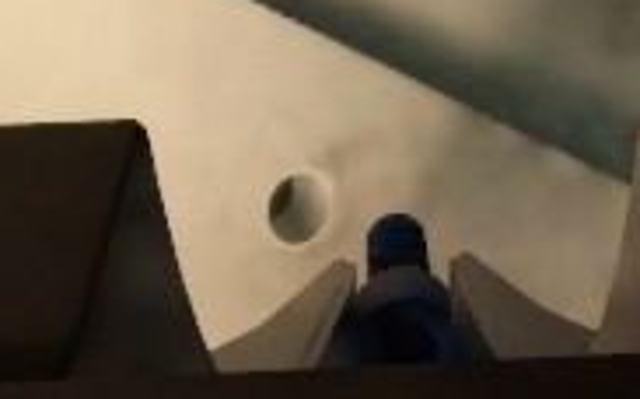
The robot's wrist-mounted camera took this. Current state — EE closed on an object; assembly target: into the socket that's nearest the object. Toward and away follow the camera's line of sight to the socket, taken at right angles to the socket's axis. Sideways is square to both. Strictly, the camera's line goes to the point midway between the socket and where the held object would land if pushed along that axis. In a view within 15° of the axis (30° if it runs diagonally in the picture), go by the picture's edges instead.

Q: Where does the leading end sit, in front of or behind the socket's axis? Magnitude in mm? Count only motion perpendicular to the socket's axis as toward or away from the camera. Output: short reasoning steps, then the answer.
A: Leading end at (395, 241), socket at (299, 208)
Gap along the axis ≈ 14.5 mm
Pushed straight in, it lands at (351, 218)
Its miss has a component of 51.4 px away from the viewer
Scale that way ≈ 6.45 px/mm
Offset = 51.4 / 6.45 = 8.0 mm
So: Behind, 8.0 mm

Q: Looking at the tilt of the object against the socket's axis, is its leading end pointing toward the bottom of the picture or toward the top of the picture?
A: Up

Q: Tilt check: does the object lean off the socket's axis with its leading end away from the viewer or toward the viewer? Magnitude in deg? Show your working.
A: Leading end at (395, 241)
20 mm back along its center line: (403, 318)
If it were straight, that would be at (469, 279)
The difference has a component of 37.3 px toward the viewer
At about 7.48 px/mm, that's 37.3 / 7.48 = 5.0 mm
Its rear end leans asin(5.0 / 20) = 14° that way, so its leading end points away from the viewer
So: Away, 14 degrees

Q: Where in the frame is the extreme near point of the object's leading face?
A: (370, 224)

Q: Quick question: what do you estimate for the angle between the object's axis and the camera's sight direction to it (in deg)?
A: 24 degrees

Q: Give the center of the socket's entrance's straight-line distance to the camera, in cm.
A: 19.6 cm

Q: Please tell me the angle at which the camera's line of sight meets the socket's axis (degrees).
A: 25 degrees

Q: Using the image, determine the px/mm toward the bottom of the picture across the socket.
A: 7.9
